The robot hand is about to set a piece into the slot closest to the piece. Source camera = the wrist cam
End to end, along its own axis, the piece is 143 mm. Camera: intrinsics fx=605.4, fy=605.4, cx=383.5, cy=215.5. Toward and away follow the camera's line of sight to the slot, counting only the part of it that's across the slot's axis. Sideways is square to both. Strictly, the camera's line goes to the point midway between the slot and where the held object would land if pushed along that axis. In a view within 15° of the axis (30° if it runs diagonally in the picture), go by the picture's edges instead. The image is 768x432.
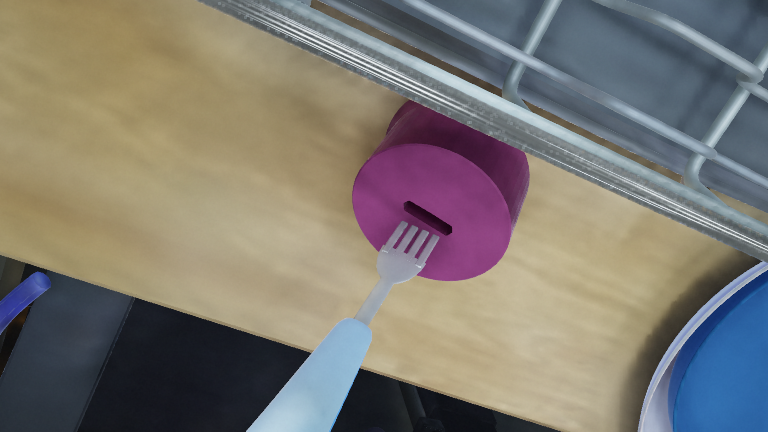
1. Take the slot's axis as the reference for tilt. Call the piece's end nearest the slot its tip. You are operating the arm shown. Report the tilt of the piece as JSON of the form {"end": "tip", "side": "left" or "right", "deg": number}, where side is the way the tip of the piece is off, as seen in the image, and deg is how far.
{"end": "tip", "side": "right", "deg": 2}

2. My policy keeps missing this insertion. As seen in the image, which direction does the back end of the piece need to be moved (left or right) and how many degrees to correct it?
Right, 2 degrees

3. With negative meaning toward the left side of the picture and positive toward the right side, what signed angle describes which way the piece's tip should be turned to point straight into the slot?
-2°

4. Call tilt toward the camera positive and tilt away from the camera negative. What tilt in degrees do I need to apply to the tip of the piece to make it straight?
-5°

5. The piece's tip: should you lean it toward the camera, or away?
away

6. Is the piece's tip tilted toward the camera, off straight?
Yes.

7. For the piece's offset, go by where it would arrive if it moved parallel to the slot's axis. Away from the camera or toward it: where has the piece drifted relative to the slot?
Away from it
